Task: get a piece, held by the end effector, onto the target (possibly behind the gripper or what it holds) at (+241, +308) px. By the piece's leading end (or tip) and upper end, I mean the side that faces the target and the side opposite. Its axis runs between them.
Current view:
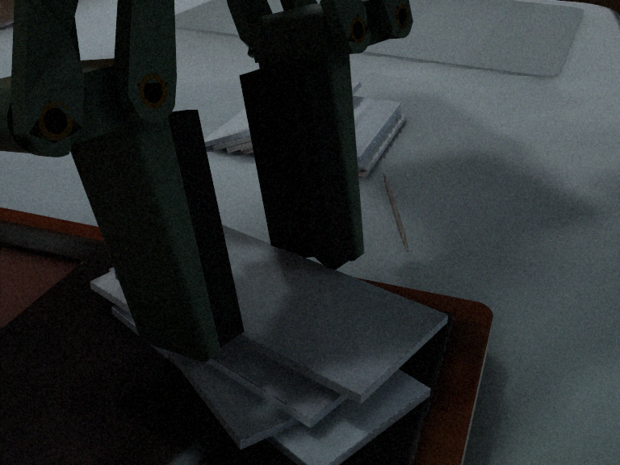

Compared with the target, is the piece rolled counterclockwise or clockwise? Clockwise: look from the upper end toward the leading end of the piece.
counterclockwise

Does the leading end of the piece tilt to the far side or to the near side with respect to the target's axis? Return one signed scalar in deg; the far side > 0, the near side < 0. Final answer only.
-1

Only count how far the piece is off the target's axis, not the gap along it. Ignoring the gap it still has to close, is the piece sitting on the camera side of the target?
Yes

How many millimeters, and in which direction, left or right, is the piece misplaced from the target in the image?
7.9 mm, right

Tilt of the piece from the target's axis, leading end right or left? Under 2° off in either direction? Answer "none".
none
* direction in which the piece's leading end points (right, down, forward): [0.00, 0.88, 0.47]
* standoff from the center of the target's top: 2.9 mm
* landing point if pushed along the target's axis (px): (273, 309)
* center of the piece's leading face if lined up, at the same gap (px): (240, 298)
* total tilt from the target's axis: 1°
